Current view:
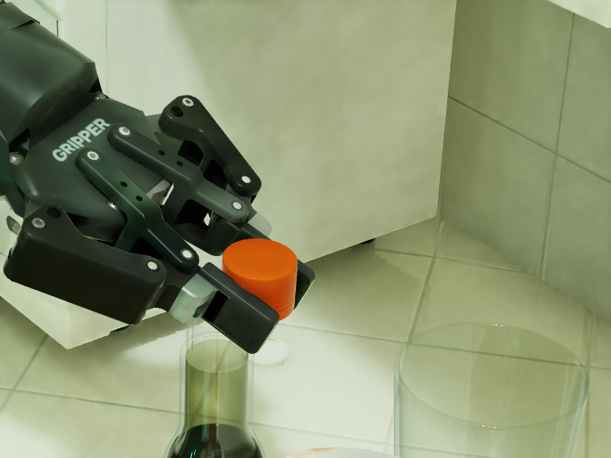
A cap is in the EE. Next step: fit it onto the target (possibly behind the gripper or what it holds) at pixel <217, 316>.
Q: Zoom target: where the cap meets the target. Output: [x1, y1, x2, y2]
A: [140, 200, 340, 400]
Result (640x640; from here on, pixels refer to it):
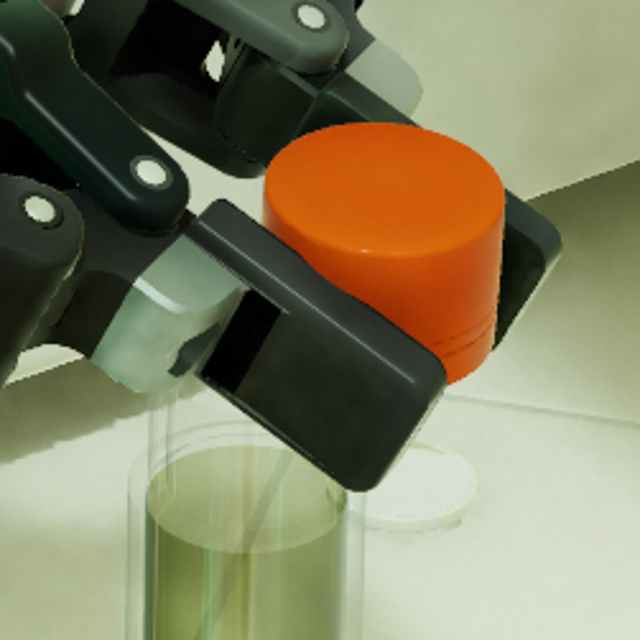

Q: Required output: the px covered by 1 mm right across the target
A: 7.7

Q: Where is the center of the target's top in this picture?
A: [249, 371]

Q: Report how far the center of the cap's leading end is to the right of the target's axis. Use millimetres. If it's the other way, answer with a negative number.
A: +16.1

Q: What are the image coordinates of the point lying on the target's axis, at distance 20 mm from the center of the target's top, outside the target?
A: [251, 238]

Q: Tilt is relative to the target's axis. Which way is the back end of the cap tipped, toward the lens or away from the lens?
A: Toward the lens

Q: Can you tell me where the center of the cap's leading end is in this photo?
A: [373, 328]

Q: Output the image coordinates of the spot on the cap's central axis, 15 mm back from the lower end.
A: [381, 233]

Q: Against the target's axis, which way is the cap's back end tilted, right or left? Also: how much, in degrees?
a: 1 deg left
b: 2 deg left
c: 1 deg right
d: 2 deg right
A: d

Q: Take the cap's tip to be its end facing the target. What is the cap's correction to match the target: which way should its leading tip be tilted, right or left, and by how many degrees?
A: Right, 2 degrees

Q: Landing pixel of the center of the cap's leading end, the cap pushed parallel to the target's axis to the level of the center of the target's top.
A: [372, 367]

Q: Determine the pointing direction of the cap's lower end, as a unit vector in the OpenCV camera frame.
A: [-0.08, 0.84, 0.53]

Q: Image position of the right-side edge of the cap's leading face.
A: [494, 335]

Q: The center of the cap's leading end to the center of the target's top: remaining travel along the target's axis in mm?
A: 6.0 mm

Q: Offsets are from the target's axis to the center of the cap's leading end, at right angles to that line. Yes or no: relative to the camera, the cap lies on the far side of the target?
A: Yes
